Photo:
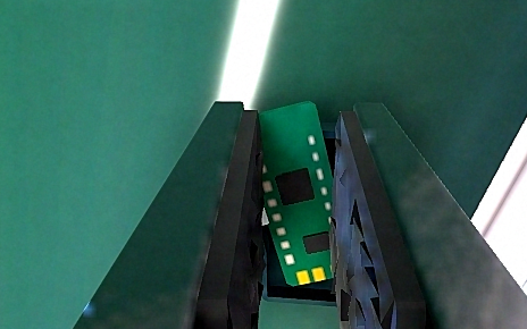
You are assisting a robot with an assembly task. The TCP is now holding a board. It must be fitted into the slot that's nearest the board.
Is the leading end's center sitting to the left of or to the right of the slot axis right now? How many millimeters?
left, 2 mm
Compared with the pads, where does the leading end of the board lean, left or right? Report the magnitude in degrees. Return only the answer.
0°
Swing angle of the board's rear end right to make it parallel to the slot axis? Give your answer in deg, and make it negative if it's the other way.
-7
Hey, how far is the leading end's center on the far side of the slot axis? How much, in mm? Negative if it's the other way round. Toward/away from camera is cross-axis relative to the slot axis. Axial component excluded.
-8
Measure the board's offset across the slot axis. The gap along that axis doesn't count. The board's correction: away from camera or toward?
Away from the camera.
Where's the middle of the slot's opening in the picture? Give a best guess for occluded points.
(304, 225)
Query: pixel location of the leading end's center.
(299, 199)
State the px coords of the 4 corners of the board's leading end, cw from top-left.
(235, 118), (314, 98), (354, 269), (287, 282)
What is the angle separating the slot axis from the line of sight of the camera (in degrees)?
30°
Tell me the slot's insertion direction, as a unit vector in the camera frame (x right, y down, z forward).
[0.12, -0.49, 0.86]
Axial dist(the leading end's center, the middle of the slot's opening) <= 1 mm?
no
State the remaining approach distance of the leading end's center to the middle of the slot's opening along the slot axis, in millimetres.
7 mm
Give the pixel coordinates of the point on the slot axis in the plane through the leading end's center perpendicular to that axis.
(300, 245)
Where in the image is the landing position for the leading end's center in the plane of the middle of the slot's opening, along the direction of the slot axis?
(304, 181)
